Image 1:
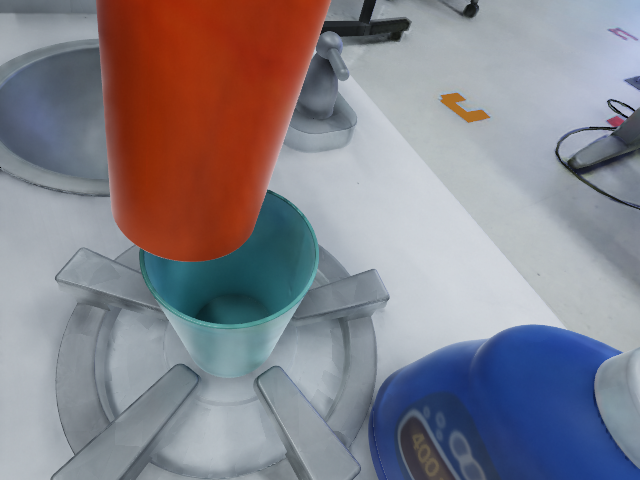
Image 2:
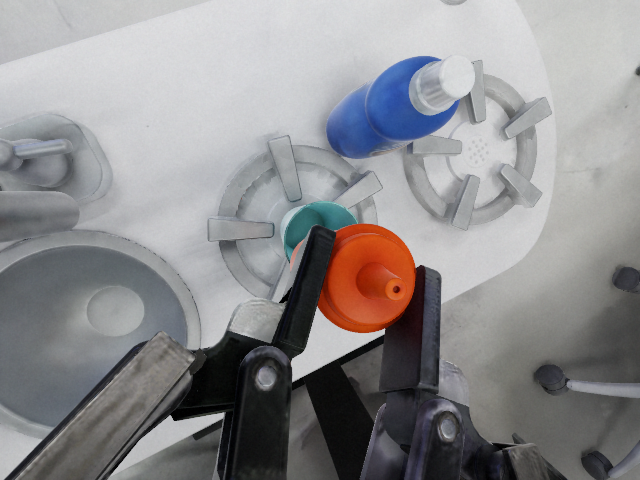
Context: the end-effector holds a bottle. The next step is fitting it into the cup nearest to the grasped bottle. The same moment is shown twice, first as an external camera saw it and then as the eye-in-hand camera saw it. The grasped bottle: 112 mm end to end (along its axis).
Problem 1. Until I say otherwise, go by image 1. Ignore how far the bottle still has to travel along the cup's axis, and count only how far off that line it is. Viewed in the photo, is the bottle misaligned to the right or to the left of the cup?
Left
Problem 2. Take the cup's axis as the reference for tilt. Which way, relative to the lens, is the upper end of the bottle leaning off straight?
Away from the lens
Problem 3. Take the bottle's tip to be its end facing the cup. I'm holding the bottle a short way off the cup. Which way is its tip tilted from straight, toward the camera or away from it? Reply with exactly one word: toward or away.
toward
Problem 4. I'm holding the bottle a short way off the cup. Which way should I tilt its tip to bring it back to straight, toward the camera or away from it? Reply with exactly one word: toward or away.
away
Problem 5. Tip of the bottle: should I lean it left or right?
Right.
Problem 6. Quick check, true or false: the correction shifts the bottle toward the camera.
True
